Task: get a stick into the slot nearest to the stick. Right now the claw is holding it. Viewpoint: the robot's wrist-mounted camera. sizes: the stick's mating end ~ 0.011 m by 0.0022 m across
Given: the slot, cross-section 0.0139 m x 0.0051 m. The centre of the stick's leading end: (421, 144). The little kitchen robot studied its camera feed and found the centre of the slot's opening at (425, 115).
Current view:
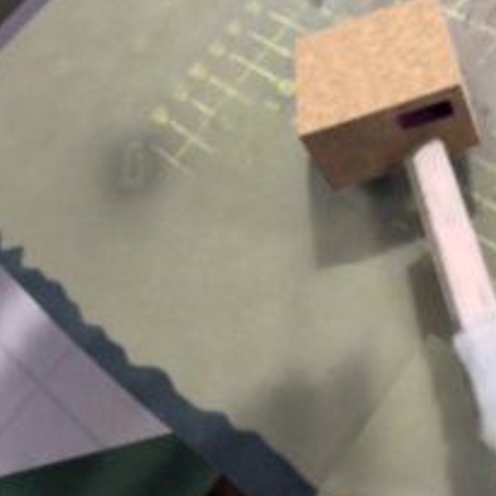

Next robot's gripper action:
Swing the stick's back end 5° left and 4° closer to the camera, pivoting on its leading end. Turn it 14° clockwise, as seen from its back end. Move the stick 3 mm right and 5 mm closer to the camera. Then guide it straight in.
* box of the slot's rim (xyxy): [396, 99, 454, 130]
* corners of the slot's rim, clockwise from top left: (396, 116), (448, 99), (454, 114), (403, 130)
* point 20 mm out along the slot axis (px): (437, 169)
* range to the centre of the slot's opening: 17.8 cm
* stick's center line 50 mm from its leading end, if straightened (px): (452, 305)
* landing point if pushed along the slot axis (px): (418, 131)
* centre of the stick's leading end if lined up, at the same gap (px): (428, 128)
